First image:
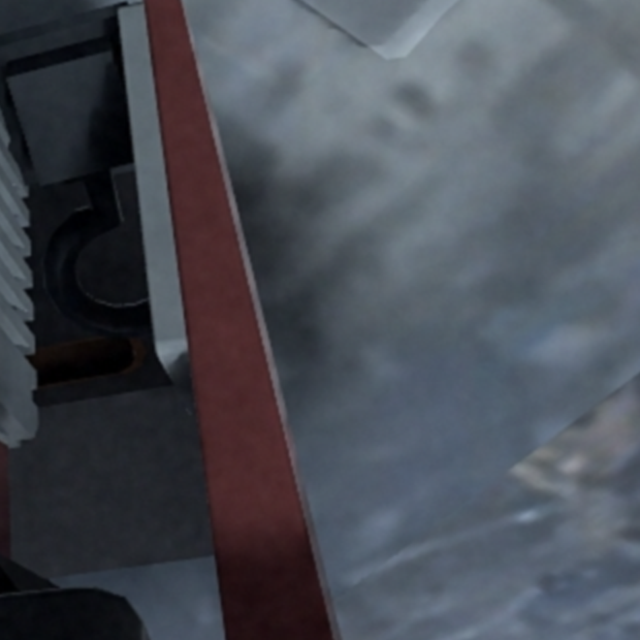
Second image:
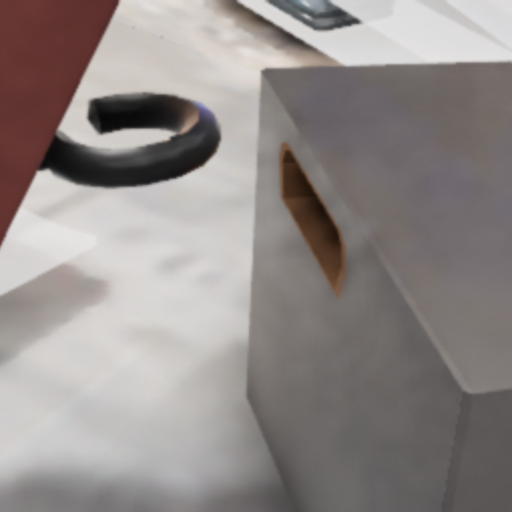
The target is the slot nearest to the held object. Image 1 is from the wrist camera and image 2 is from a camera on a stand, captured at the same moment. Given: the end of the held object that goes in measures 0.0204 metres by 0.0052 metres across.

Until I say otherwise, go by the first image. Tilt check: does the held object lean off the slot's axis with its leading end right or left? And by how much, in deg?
1.9 degrees left
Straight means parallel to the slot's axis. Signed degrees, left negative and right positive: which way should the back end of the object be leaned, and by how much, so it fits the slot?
-1.9°
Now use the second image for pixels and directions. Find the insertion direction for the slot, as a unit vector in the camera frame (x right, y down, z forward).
[0.91, -0.13, 0.40]
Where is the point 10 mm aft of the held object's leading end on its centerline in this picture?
(131, 138)
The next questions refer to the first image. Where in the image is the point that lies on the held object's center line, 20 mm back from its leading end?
(103, 201)
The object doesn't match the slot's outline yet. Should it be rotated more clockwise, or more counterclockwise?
It should be rotated more clockwise.
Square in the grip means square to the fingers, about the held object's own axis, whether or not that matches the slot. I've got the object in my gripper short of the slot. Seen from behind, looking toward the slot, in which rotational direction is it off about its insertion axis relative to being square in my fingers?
Counter-clockwise
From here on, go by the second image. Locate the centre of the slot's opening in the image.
(310, 215)
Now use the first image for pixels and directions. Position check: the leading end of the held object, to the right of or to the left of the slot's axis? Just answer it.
right
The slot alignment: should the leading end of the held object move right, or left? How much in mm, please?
12 mm left
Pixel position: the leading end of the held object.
(141, 334)
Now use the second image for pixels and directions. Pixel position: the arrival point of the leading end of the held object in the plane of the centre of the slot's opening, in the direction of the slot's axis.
(278, 121)
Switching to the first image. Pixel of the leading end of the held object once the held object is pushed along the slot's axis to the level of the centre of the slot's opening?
(154, 372)
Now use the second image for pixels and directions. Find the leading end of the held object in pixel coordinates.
(220, 124)
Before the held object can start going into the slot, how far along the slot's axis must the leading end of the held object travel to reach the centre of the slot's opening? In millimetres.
7 mm
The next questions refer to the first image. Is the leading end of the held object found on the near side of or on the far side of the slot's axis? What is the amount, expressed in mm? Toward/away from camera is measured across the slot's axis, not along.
8 mm to the near side
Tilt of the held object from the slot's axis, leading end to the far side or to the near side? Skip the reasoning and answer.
near side
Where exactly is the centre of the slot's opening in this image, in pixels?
(57, 364)
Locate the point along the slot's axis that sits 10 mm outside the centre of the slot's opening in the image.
(36, 310)
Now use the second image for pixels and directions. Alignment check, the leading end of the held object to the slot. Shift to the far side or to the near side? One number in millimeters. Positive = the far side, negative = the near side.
-9
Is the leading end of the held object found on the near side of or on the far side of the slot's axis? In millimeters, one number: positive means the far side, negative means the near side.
9
